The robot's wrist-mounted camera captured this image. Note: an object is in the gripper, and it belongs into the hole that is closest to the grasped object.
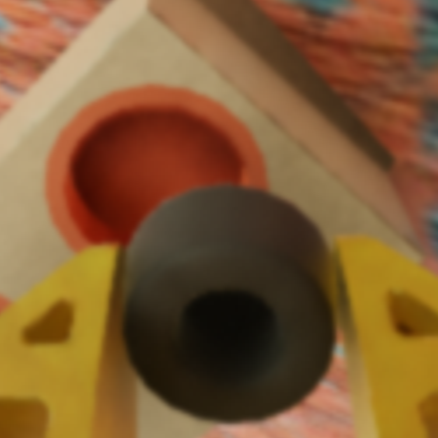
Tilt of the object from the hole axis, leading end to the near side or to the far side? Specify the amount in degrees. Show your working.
If it were straight, the object would be seen about 32° from end-on
It's seen about 30° from end-on
Its rear end leans 32 - 30 = 2° to the near side, so its leading end points to the far side
Answer: 2° to the far side

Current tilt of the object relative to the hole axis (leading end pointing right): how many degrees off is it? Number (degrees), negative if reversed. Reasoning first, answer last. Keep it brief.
Leading end at [228, 275]
10 mm back along its center line: [227, 320]
If it were straight, that would be at [232, 323]
The difference has a component of 4.9 px left
At about 9.03 px/mm, that's 4.9 / 9.03 = 0.5 mm
Its rear end leans asin(0.5 / 10) = 3° that way, so its leading end points right
Answer: 3

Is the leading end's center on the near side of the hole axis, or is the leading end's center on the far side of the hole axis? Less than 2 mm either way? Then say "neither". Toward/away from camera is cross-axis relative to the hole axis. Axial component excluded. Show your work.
Leading end at [228, 275], hole at [155, 189]
Gap along the axis ≈ 23.9 mm
Pushed straight in, it lands at [219, 187]
Its miss has a component of 0.4 px to the near side
Scale that way ≈ 6.16 px/mm
Offset = 0.4 / 6.16 = 0.1 mm
Answer: neither
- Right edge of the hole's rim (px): [248, 187]
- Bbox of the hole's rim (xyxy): [64, 104, 247, 268]
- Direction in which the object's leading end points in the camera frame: [0.13, -0.34, 0.93]
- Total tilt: 4°
